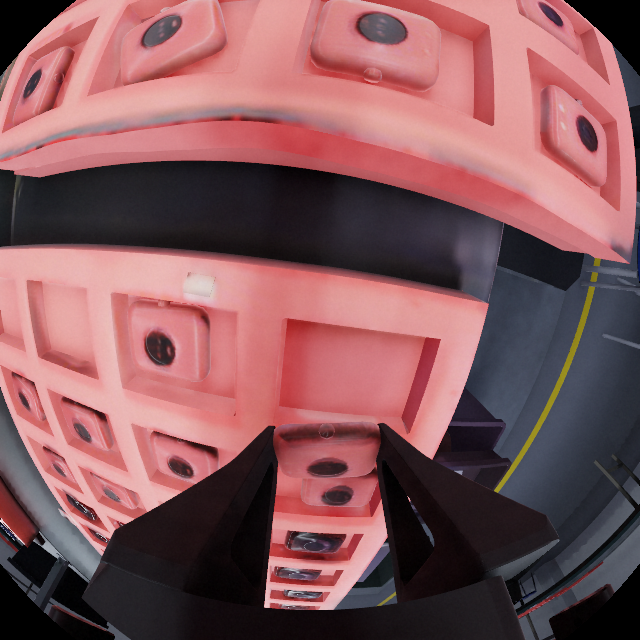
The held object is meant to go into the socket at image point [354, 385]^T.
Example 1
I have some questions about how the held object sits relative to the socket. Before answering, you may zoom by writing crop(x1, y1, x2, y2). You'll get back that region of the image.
crop(140, 140, 530, 530)
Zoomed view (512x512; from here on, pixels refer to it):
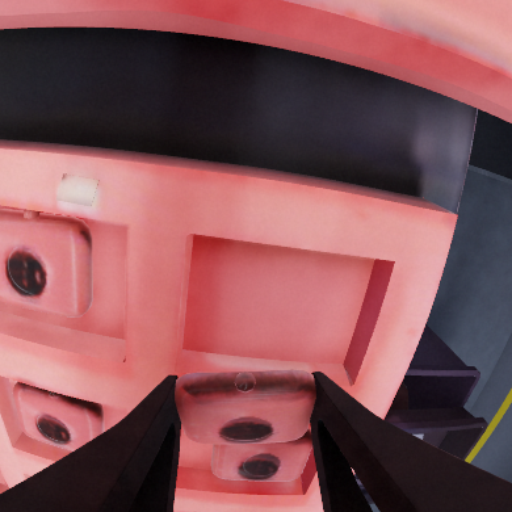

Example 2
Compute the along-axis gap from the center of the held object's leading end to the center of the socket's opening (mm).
7.5 mm

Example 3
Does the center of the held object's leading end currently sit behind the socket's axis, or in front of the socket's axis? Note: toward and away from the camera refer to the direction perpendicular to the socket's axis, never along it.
behind

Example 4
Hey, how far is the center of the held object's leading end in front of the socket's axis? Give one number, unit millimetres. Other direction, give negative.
-23.3

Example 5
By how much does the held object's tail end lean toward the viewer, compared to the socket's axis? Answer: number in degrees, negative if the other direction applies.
-16

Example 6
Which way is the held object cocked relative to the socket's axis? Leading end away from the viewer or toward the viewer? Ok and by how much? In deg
toward, 16°

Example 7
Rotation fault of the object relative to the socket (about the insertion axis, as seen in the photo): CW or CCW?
CCW

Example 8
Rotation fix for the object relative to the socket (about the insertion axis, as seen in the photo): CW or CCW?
CW

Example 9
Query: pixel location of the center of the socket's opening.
(281, 321)

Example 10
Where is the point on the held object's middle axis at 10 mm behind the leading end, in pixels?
(246, 427)

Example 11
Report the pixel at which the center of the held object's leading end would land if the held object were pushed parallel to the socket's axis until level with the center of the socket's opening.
(244, 385)

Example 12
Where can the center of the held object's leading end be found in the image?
(245, 400)

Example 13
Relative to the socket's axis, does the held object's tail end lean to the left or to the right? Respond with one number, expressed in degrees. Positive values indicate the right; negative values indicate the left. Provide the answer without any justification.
-2

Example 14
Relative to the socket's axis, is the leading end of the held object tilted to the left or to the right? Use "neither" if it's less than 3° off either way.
neither
